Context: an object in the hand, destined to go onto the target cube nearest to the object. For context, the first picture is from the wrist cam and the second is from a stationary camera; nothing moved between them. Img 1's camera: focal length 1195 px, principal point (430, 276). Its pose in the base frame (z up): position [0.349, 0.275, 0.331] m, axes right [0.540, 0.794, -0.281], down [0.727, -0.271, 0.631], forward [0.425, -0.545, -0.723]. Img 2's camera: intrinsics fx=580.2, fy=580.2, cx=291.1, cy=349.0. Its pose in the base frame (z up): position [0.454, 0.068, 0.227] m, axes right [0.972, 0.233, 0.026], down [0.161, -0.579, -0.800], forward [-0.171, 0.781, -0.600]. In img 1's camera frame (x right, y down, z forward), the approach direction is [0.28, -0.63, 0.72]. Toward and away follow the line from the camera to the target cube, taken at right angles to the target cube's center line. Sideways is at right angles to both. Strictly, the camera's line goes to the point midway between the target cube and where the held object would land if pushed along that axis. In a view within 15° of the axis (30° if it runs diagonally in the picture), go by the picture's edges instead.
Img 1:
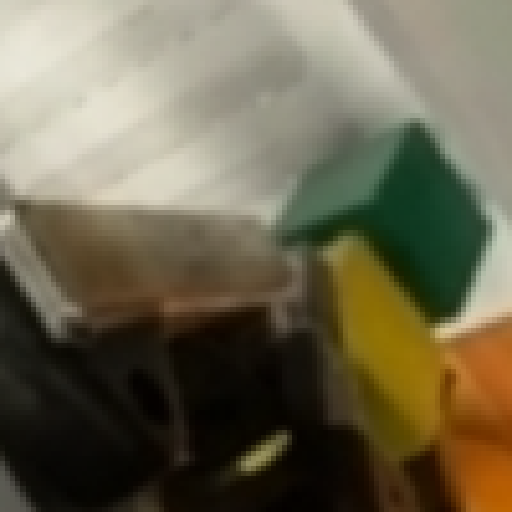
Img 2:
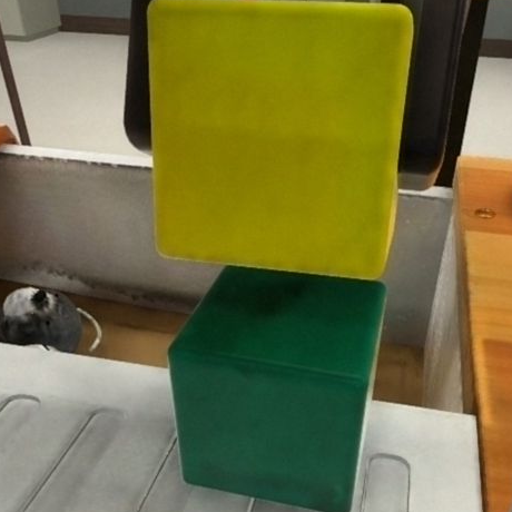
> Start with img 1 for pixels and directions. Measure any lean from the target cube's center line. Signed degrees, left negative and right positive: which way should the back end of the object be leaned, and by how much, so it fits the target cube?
-7.0°

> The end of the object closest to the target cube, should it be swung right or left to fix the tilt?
It should be swung right.

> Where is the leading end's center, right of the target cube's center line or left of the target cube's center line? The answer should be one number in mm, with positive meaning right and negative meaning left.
-0.1

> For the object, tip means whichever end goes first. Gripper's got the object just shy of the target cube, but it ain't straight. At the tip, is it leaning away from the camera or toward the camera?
Away

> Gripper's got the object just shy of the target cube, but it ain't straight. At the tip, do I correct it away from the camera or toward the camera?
Toward
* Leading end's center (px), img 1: (336, 325)
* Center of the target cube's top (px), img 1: (356, 287)
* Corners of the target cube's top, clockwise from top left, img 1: (251, 251), (372, 203), (462, 324), (342, 361)
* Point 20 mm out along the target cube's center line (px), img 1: (318, 361)
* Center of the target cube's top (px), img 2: (287, 309)
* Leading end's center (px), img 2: (288, 247)
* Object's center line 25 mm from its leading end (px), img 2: (299, 57)
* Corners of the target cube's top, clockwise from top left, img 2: (227, 255), (390, 277), (368, 383), (161, 348)
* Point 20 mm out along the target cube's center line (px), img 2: (290, 186)
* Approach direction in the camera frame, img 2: [-0.03, 0.80, 0.60]
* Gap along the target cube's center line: 10.8 mm
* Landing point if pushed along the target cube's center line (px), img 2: (286, 309)
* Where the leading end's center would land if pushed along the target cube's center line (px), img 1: (356, 287)
